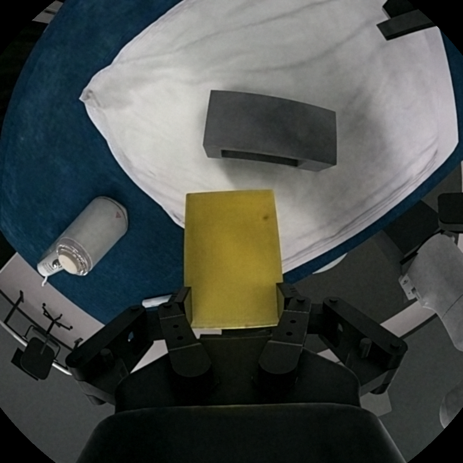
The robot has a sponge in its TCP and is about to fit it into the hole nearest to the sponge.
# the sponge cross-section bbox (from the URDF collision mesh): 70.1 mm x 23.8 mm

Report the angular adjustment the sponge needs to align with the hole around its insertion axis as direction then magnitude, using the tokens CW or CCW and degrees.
CW 3
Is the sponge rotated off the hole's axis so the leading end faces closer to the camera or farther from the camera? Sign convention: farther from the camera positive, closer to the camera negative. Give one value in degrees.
23
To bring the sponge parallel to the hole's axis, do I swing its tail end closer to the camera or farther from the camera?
Farther
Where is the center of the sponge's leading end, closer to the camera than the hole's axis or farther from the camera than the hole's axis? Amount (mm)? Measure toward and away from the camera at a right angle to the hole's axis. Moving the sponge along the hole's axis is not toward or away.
Unclear from this view: probably between 4.0 mm closer and 10.0 mm farther. A closer look or another angle would help.
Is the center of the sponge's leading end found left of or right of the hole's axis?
Left
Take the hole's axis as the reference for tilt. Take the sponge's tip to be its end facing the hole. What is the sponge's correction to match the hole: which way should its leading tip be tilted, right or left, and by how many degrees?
Right, 9 degrees
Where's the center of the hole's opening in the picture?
(262, 158)
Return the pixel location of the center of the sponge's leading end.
(229, 196)
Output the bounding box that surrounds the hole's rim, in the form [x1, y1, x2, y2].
[220, 149, 307, 166]
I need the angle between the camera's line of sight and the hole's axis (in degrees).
75
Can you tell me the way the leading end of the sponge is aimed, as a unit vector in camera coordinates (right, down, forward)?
[-0.04, -0.96, 0.28]
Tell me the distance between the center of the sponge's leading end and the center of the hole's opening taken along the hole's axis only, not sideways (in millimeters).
36.6
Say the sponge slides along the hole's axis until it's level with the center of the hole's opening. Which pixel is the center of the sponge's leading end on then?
(233, 154)
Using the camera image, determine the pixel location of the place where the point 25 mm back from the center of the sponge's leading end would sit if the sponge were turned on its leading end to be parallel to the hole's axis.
(227, 226)
